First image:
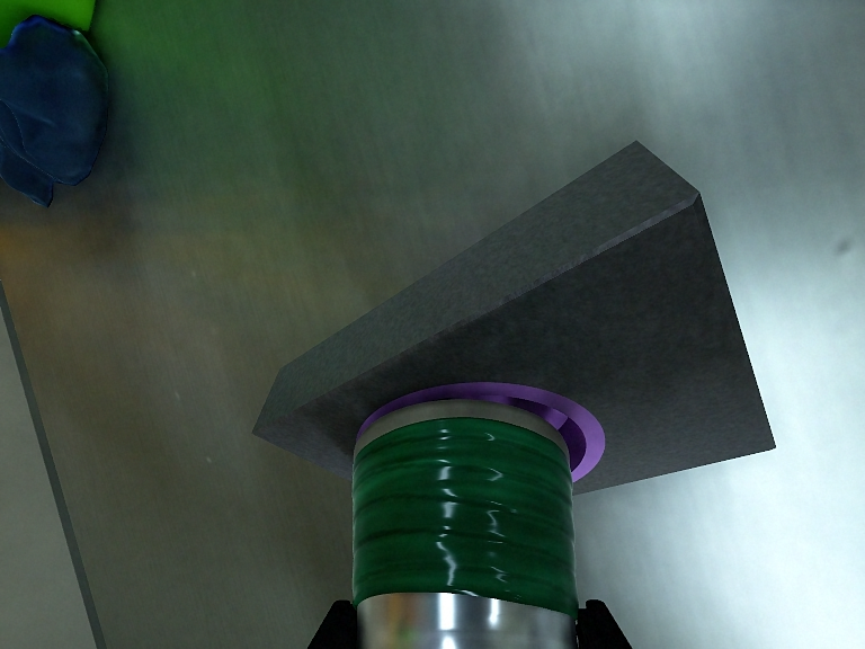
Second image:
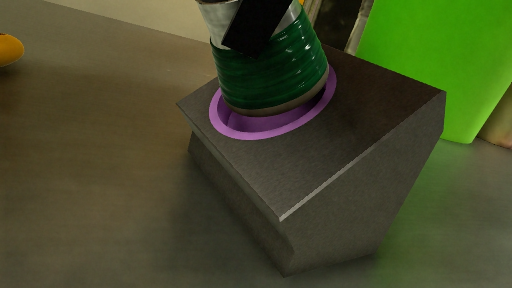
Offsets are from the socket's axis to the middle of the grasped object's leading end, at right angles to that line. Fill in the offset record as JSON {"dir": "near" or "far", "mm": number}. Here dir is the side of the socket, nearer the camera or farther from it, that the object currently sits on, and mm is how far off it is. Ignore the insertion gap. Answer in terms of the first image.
{"dir": "near", "mm": 3.6}
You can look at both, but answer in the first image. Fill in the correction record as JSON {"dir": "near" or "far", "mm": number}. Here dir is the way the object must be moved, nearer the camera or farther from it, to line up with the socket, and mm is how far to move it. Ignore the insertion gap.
{"dir": "far", "mm": 3.6}
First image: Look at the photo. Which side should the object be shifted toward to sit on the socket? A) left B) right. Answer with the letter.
B
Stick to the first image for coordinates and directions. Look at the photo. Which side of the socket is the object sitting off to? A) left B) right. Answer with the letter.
A
